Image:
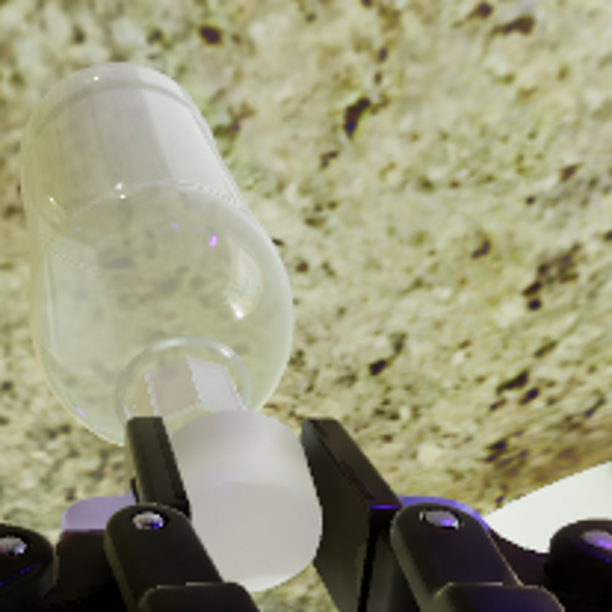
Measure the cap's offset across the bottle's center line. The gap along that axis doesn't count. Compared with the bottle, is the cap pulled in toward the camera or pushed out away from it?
Pushed out
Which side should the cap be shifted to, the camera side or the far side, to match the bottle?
The camera side, 2.6 mm.
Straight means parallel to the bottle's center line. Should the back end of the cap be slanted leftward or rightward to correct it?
It should be slanted rightward.
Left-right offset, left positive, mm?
-4.2 mm
